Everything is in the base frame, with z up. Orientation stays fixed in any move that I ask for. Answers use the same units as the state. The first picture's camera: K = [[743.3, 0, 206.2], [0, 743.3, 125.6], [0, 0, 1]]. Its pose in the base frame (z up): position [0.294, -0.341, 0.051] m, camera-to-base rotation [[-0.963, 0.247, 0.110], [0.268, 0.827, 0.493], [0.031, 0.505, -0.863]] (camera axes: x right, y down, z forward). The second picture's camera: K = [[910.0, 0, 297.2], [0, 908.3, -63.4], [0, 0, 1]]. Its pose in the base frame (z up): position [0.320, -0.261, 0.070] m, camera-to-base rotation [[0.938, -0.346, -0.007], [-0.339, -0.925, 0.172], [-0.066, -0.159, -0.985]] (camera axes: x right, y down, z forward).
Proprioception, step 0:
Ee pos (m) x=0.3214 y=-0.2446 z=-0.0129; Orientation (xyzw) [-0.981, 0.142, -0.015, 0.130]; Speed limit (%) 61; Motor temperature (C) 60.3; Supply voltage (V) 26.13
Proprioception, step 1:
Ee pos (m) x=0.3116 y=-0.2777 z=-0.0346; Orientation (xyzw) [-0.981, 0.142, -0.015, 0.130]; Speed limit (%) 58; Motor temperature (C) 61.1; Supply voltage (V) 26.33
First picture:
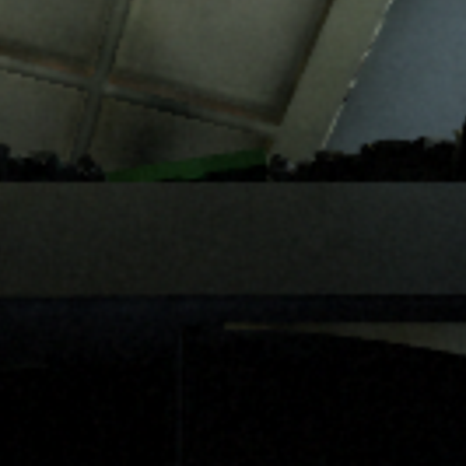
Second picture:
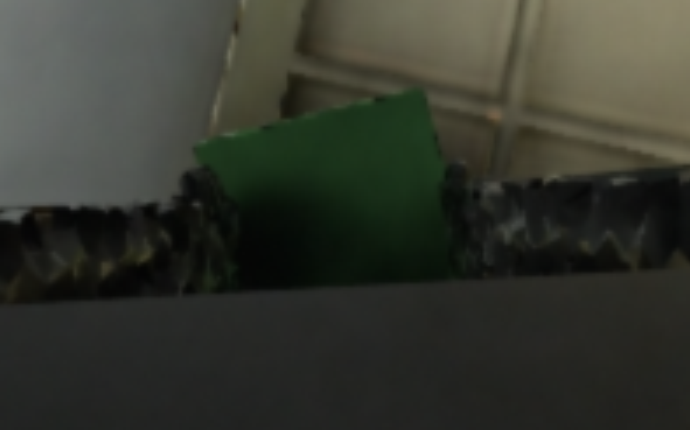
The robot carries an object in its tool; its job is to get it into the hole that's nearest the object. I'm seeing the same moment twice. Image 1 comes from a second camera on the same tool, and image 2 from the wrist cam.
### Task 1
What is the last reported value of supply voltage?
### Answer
26.33 V
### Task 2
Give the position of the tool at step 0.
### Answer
x=0.3214 y=-0.2446 z=-0.0129
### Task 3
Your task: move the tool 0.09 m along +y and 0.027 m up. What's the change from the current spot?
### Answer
x=0.0000 y=0.0900 z=0.0270
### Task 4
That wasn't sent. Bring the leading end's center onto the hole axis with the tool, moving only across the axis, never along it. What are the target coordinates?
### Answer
x=0.3153 y=-0.2777 z=-0.0346
